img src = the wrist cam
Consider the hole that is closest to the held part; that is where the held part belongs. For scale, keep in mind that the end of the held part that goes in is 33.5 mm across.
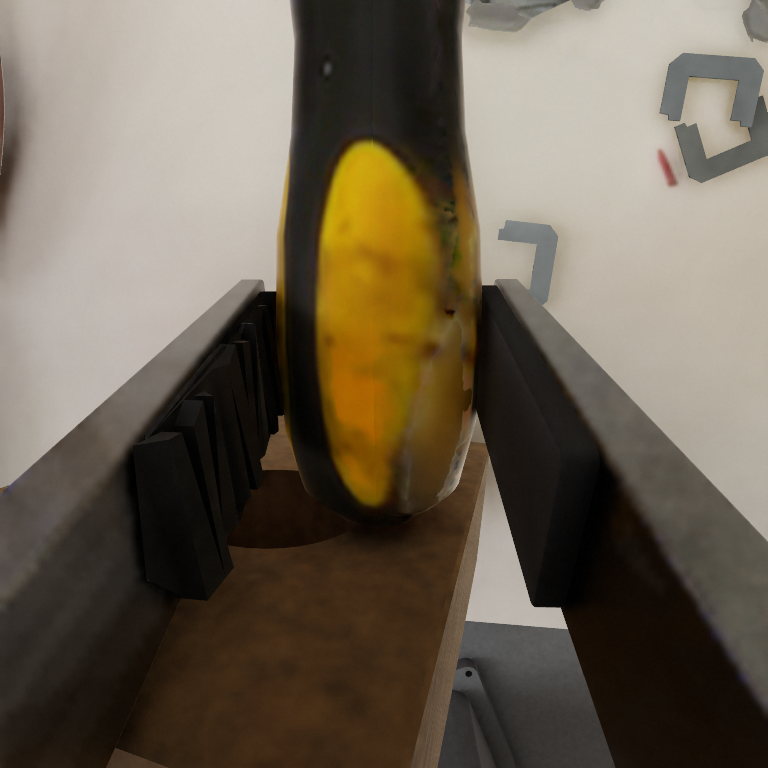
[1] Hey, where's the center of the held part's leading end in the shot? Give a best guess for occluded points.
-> (380, 504)
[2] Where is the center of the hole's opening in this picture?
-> (275, 502)
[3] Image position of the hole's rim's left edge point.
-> (180, 498)
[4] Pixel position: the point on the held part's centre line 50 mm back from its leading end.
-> (382, 227)
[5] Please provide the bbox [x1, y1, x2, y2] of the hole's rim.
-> [176, 469, 366, 548]
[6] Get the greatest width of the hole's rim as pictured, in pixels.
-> 190 px
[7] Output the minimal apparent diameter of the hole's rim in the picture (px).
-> 79 px
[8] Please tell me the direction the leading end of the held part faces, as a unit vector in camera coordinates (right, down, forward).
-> [-0.01, 0.95, 0.31]
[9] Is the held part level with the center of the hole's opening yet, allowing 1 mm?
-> yes
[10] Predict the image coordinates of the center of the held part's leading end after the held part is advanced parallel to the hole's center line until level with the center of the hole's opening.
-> (380, 508)
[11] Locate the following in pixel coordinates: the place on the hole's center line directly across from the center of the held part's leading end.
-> (276, 498)
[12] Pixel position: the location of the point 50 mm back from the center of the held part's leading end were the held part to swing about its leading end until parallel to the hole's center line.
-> (402, 230)
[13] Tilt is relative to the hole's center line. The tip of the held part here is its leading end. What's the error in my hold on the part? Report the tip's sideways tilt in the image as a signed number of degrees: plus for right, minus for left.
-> 4°
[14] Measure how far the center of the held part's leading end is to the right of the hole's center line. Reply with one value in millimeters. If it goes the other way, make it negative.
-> 20
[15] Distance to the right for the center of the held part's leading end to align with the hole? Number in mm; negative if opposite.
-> -20
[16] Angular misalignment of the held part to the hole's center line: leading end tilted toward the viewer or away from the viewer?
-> away
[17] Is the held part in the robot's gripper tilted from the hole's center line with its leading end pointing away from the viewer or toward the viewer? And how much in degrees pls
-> away, 7 degrees
